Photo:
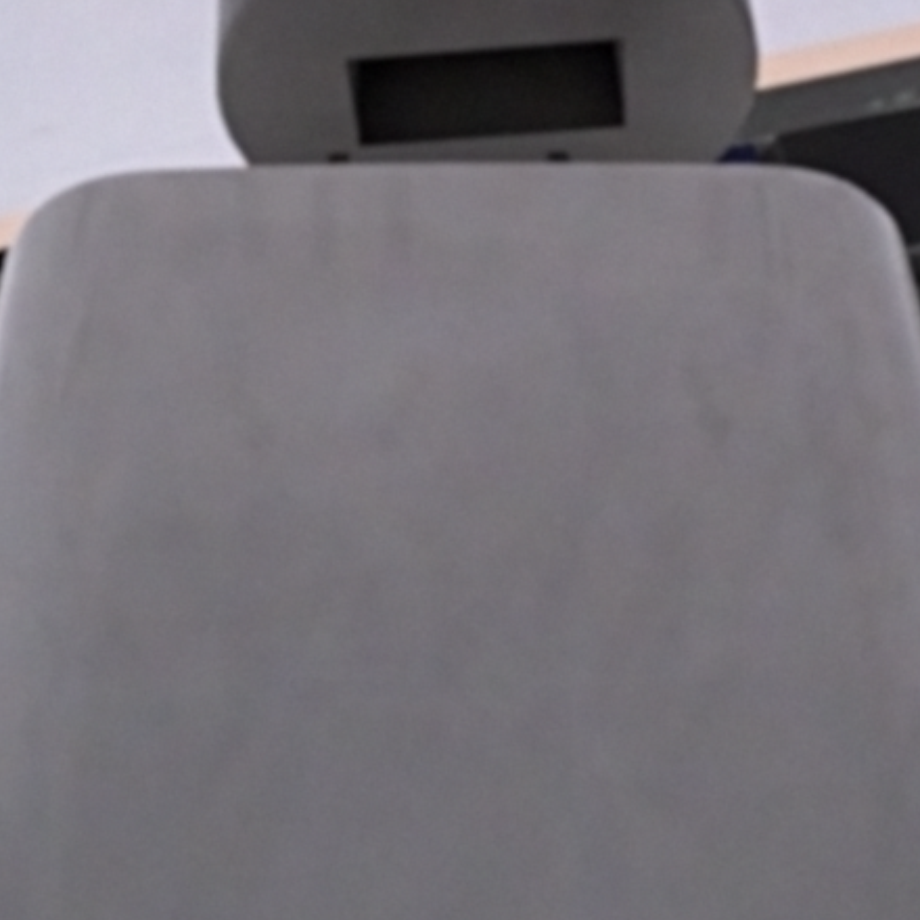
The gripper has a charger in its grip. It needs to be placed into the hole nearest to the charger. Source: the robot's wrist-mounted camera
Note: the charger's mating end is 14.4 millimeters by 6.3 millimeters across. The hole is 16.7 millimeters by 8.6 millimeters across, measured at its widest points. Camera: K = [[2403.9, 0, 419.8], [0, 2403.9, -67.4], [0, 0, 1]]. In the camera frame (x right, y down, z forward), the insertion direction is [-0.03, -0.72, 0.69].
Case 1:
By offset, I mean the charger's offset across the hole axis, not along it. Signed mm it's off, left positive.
3 mm
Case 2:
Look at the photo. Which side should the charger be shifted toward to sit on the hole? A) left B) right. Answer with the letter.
B
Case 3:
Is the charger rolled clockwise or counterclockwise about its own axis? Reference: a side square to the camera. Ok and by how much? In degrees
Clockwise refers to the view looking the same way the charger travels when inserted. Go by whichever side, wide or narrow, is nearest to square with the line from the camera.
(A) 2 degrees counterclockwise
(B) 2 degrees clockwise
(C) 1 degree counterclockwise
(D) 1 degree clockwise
B
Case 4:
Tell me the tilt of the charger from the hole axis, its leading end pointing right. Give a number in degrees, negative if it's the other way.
+1
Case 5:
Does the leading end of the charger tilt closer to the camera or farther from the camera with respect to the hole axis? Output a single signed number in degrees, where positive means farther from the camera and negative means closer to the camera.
+13
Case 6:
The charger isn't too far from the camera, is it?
Yes, it is.
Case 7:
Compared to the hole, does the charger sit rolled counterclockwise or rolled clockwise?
clockwise
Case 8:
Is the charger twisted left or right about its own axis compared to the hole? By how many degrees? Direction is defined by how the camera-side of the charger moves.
right, 5 degrees
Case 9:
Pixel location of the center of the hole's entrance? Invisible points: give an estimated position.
[488, 93]
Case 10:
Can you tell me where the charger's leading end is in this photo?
[447, 171]
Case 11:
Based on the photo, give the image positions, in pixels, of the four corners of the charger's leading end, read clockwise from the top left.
[328, 137], [567, 136], [564, 204], [330, 205]
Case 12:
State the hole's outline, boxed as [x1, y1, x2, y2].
[344, 37, 626, 147]
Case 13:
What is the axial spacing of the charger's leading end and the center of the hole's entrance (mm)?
3 mm
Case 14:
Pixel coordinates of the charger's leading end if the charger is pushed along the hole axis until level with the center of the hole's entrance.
[445, 129]
